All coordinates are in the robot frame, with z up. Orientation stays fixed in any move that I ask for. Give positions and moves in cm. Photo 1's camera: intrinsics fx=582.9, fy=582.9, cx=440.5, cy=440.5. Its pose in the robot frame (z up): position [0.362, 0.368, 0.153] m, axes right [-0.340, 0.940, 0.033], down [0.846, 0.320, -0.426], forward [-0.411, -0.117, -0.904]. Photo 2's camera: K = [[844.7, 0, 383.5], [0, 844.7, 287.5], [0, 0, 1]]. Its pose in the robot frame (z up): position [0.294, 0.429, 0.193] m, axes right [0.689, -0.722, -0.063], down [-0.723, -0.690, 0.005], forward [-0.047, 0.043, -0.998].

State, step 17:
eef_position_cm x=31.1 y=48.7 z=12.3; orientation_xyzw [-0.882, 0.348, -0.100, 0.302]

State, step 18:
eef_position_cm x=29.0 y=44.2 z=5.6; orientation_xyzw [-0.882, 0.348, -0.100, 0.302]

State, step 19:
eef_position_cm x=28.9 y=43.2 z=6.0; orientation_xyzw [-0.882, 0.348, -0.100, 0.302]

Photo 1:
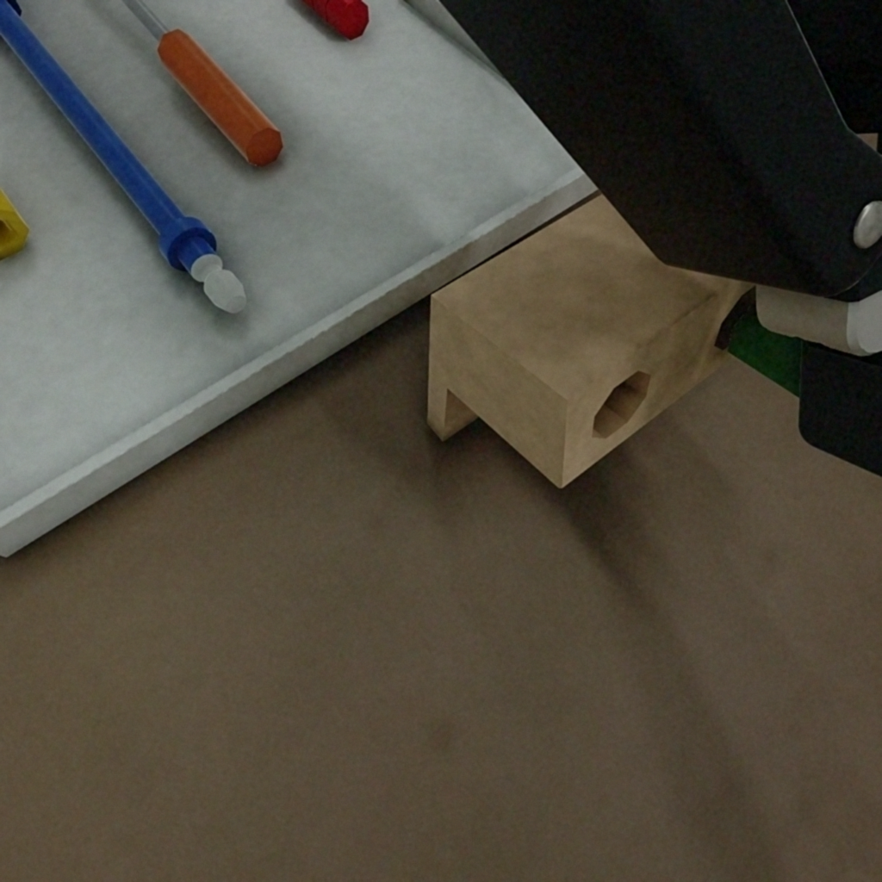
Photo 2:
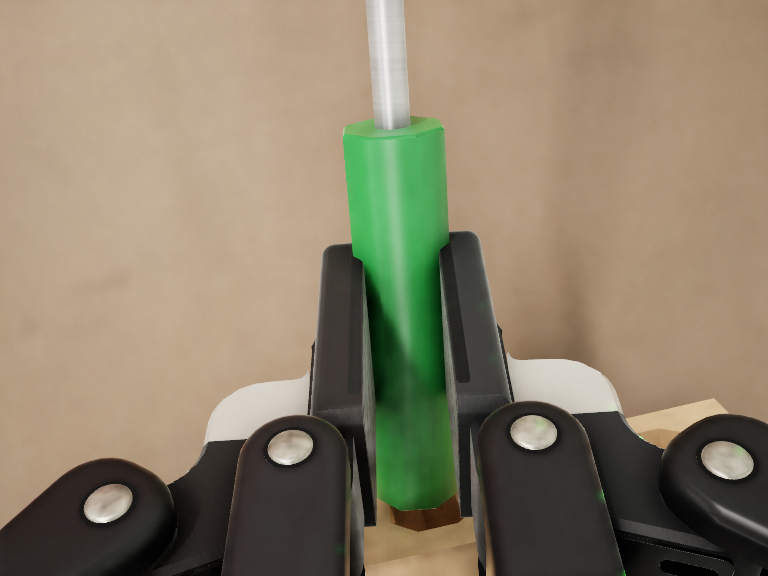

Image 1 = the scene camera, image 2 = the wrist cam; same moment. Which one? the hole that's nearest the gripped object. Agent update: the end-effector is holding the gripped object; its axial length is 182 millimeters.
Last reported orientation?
[-0.882, 0.348, -0.100, 0.302]

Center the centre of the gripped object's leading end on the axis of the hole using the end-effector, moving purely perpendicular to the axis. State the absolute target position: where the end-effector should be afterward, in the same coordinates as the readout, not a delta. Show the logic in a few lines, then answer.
Now at x=28.9 y=43.2 z=6.0
Move by x=0.2 y=-0.2 z=0.3
x: 28.9 + 0.2 = 29.1
y: 43.2 - 0.2 = 43.0
z: 6.0 + 0.3 = 6.3
Answer: x=29.1 y=43.0 z=6.3
